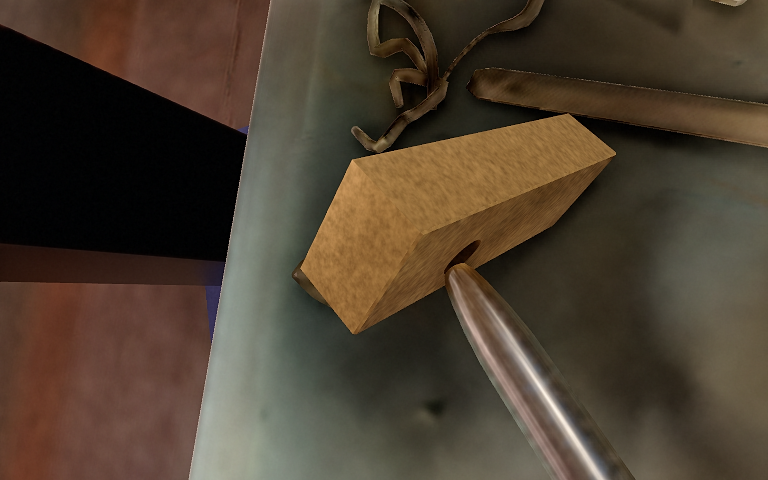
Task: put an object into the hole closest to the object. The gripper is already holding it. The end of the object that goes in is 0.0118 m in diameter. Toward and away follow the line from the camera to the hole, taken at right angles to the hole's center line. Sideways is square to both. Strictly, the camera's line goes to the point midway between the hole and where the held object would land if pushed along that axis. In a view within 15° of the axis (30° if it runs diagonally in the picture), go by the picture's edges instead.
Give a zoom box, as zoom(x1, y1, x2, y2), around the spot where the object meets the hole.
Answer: zoom(370, 220, 590, 440)
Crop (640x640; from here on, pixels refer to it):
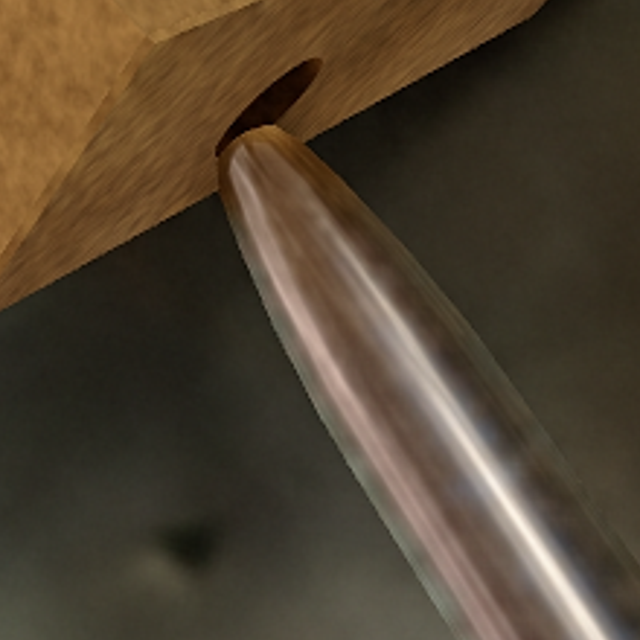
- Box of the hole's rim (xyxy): [215, 57, 322, 157]
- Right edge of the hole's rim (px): (321, 58)
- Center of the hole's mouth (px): (268, 108)
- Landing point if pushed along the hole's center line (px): (240, 138)
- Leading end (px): (244, 143)
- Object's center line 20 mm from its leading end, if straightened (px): (402, 311)
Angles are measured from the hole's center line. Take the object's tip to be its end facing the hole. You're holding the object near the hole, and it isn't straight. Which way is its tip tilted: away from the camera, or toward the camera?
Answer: away
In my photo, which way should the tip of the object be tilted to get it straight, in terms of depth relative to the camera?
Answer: Toward the camera
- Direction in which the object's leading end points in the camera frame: [-0.44, -0.75, 0.50]
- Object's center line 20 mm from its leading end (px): (366, 329)
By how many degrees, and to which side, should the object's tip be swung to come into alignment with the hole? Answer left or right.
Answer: 9.2 degrees, left
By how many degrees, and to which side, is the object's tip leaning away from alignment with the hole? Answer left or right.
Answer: 9.2 degrees, right
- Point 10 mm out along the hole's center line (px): (347, 189)
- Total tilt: 14.5°
